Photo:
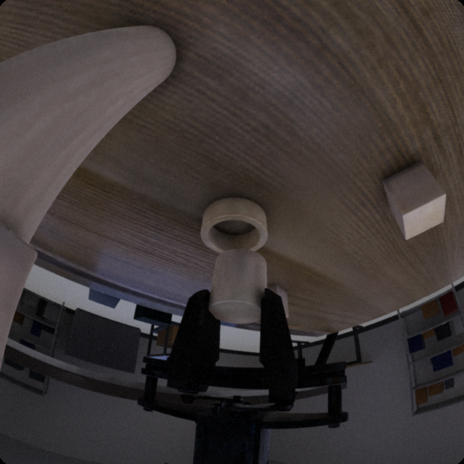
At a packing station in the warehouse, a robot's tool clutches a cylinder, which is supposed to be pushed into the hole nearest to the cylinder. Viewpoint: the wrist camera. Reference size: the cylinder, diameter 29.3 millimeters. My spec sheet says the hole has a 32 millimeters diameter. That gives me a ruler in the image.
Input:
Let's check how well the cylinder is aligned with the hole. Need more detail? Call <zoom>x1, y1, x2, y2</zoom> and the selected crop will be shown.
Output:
<zoom>160, 190, 330, 360</zoom>
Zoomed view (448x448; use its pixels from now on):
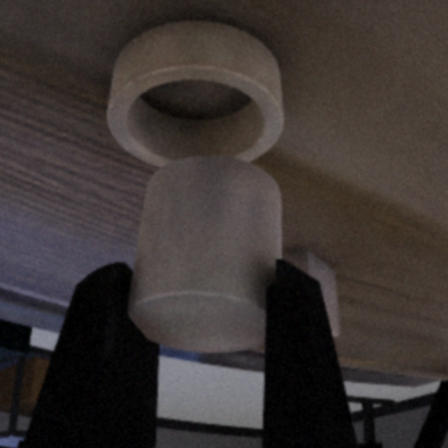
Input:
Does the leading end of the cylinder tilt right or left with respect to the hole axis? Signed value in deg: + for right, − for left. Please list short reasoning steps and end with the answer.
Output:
Leading end at [213, 196]
30 mm back along its center line: [203, 323]
If it were straight, that would be at [211, 329]
The difference has a component of 8.6 px left
At about 5.23 px/mm, that's 8.6 / 5.23 = 1.6 mm
Its back end leans asin(1.6 / 30) = 3° that way, so its leading end points right
Answer: +3
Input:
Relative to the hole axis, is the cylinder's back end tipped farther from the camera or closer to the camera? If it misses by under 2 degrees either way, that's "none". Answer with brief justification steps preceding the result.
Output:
If it were straight, the cylinder would be seen about 60° from end-on
It's seen about 54° from end-on
Its back end leans 60 - 54 = 6° closer to the camera, so its leading end points farther from the camera
Answer: Closer
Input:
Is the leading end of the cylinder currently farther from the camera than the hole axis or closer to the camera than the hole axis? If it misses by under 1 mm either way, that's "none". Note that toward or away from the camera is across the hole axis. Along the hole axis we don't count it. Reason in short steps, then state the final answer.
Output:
Leading end at [213, 196], hole at [194, 126]
Gap along the axis ≈ 19.0 mm
Pushed straight in, it lands at [214, 127]
Its miss has a component of 0.1 px closer to the camera
Scale that way ≈ 2.53 px/mm
Offset = 0.1 / 2.53 = 0.0 mm
Answer: none
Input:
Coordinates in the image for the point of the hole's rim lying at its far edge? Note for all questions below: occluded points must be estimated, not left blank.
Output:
[195, 164]
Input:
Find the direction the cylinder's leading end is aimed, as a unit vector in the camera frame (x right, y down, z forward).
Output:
[0.09, -0.72, 0.69]
